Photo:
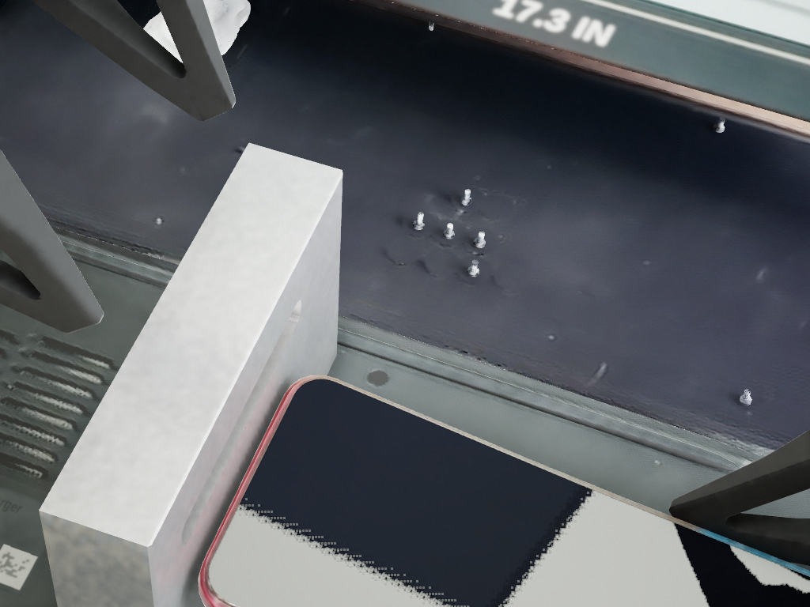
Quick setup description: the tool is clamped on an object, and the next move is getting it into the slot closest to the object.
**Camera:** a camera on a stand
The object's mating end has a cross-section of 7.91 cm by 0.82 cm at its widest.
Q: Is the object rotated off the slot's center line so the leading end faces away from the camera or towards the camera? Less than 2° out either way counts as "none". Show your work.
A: Leading end at (243, 478)
50 mm back along its center line: (420, 548)
If it were straight, that would be at (422, 536)
The difference has a component of 2.8 px away from the camera
At about 0.49 px/mm, that's 2.8 / 0.49 = 5.7 mm
Its back end leans asin(5.7 / 50) = 7° that way, so its leading end points towards the camera
Final answer: towards
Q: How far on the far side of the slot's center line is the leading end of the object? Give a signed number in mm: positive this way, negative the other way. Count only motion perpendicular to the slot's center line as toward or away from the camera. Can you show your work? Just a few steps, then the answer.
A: Leading end at (243, 478), slot at (244, 417)
Gap along the axis ≈ 2.4 mm
Pushed straight in, it lands at (235, 475)
Its miss has a component of 9.4 px away from the camera
Scale that way ≈ 0.89 px/mm
Offset = 9.4 / 0.89 = 10.6 mm
Final answer: 10.6
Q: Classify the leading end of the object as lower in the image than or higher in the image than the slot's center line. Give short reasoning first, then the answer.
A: Leading end at (243, 478), slot at (244, 417)
Gap along the axis ≈ 2.4 mm
Pushed straight in, it lands at (235, 475)
Its miss has a component of 57.7 px down in the image
Scale that way ≈ 3.84 px/mm
Offset = 57.7 / 3.84 = 15.0 mm
Final answer: lower
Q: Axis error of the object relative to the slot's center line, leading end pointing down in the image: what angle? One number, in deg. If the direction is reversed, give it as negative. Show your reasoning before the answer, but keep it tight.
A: Leading end at (243, 478)
50 mm back along its center line: (420, 548)
If it were straight, that would be at (422, 536)
The difference has a component of 12.6 px down in the image
At about 3.87 px/mm, that's 12.6 / 3.87 = 3.3 mm
Its back end leans asin(3.3 / 50) = 4° that way, so its leading end points up in the image
Final answer: -4
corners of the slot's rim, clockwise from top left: (301, 294), (300, 316), (182, 551), (180, 531)
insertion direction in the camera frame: [-0.94, -0.29, 0.17]
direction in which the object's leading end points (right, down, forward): [-0.93, -0.36, 0.07]
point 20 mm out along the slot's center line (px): (316, 440)
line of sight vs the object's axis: 84°
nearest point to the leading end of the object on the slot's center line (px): (252, 420)
